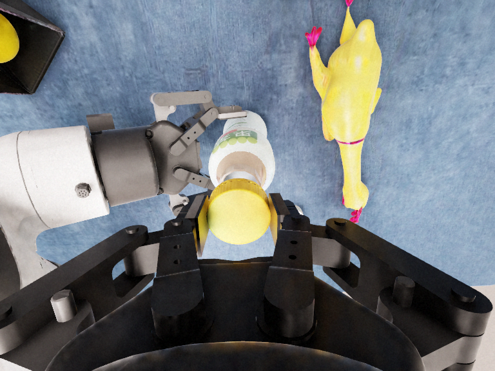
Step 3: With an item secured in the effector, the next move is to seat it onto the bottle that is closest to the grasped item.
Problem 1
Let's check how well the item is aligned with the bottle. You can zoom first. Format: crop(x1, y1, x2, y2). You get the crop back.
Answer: crop(180, 140, 290, 250)
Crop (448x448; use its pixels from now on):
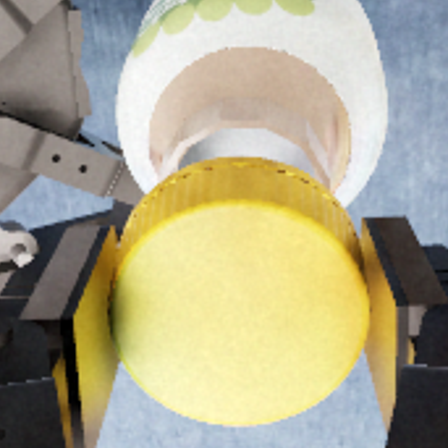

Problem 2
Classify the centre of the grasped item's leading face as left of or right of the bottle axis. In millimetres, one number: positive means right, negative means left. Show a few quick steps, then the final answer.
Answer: Leading end at x=240, y=267, bottle at x=244, y=201
Gap along the axis ≈ 31.7 mm
Pushed straight on, it lands at x=244, y=186
Its miss has a component of 1.2 px left
Scale that way ≈ 5.25 px/mm
Offset = 1.2 / 5.25 = 0.2 mm
So: -0.2

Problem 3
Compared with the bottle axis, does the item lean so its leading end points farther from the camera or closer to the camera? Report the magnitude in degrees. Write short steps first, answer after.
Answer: If it were straight, the item would be seen about 29° from end-on
It's seen about 28° from end-on
Its tail end leans 29 - 28 = 1° closer to the camera, so its leading end points farther from the camera
So: farther, 1°

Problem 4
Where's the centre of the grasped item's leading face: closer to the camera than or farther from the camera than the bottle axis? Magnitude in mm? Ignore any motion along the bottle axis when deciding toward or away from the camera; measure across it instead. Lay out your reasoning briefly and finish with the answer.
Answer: Leading end at x=240, y=267, bottle at x=244, y=201
Gap along the axis ≈ 31.7 mm
Pushed straight on, it lands at x=244, y=186
Its miss has a component of 14.7 px closer to the camera
Scale that way ≈ 4.77 px/mm
Offset = 14.7 / 4.77 = 3.1 mm
So: closer, 3.1 mm

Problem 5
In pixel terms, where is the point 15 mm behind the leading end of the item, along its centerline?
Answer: x=239, y=315

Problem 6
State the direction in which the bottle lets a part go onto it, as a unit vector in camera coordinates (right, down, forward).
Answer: [-0.01, -0.41, 0.91]

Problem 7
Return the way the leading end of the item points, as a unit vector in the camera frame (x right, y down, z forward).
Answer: [-0.02, -0.40, 0.91]
